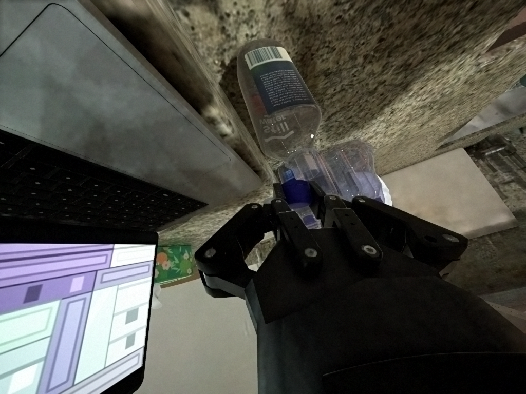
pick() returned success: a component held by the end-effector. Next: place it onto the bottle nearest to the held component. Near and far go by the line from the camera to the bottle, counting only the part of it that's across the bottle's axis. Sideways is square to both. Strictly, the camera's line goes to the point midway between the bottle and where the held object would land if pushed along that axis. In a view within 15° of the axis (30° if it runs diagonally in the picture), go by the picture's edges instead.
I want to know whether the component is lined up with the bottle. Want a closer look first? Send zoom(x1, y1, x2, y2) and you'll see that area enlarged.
zoom(250, 150, 350, 250)
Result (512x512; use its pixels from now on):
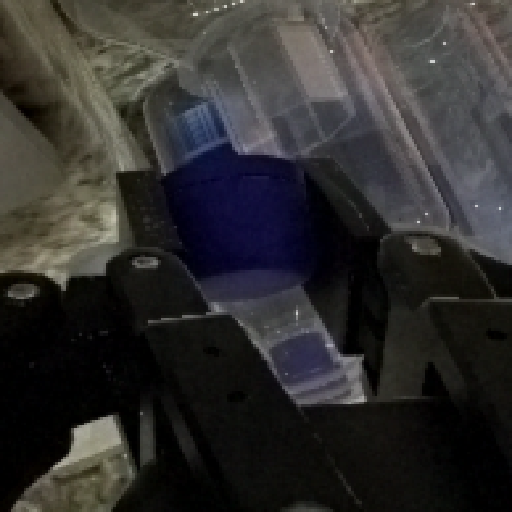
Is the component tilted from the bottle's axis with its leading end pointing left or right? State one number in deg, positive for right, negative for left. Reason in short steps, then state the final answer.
Leading end at (225, 185)
20 mm back along its center line: (239, 284)
If it were straight, that would be at (262, 278)
The difference has a component of 24.0 px left
At about 5.48 px/mm, that's 24.0 / 5.48 = 4.4 mm
Its rear end leans asin(4.4 / 20) = 13° that way, so its leading end points right
So: 13
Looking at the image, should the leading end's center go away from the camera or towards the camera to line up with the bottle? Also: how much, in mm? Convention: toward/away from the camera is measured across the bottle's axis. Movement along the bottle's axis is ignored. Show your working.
Leading end at (225, 185), bottle at (295, 131)
Gap along the axis ≈ 3.2 mm
Pushed straight on, it lands at (219, 170)
Its miss has a component of 7.1 px away from the camera
Scale that way ≈ 2.04 px/mm
Offset = 7.1 / 2.04 = 3.5 mm
So: Towards, 3.5 mm
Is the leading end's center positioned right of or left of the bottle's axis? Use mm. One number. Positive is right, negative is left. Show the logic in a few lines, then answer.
Leading end at (225, 185), bottle at (295, 131)
Gap along the axis ≈ 3.2 mm
Pushed straight on, it lands at (219, 170)
Its miss has a component of 84.6 px left
Scale that way ≈ 5.4 px/mm
Offset = 84.6 / 5.4 = 15.7 mm
So: -15.7
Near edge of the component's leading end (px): (210, 157)
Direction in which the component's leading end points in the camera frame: [-0.06, -0.95, 0.32]
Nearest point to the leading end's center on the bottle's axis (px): (301, 146)
